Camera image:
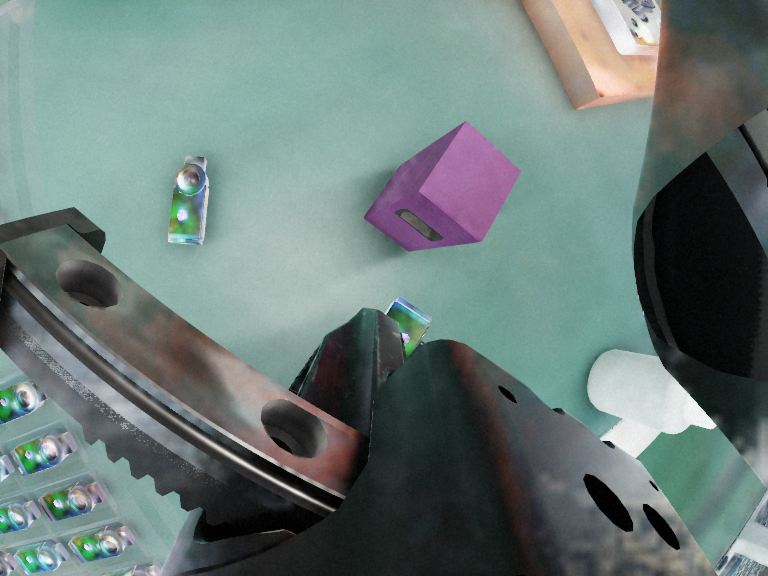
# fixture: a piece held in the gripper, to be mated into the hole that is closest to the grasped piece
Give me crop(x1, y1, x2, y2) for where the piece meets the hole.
crop(400, 180, 560, 340)
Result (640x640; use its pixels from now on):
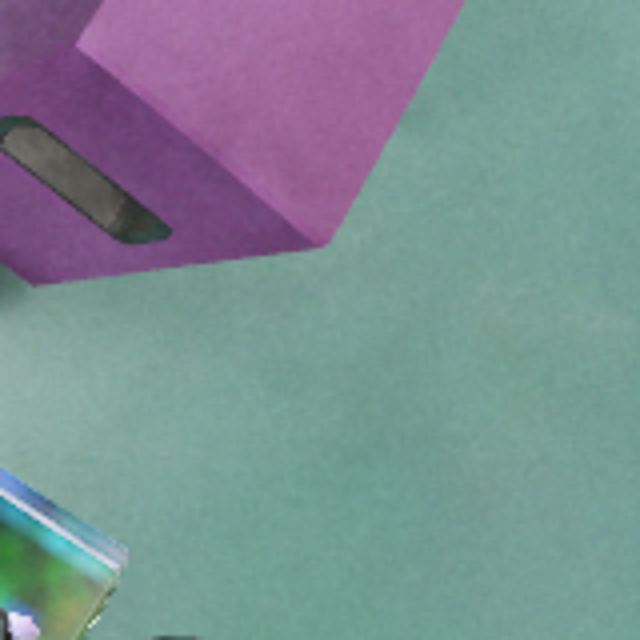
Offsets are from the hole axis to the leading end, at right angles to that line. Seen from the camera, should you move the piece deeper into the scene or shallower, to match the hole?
Deeper
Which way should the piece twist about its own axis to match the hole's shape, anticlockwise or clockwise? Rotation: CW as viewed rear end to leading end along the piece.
Clockwise
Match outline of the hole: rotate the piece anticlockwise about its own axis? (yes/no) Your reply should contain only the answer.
No
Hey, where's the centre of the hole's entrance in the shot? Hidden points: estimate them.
(76,181)
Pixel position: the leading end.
(57,514)
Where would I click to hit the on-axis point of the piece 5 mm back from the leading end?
(21,570)
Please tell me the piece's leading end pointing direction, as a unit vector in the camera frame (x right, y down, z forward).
[0.54, -0.83, 0.15]
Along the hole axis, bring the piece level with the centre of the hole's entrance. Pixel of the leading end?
(216,252)
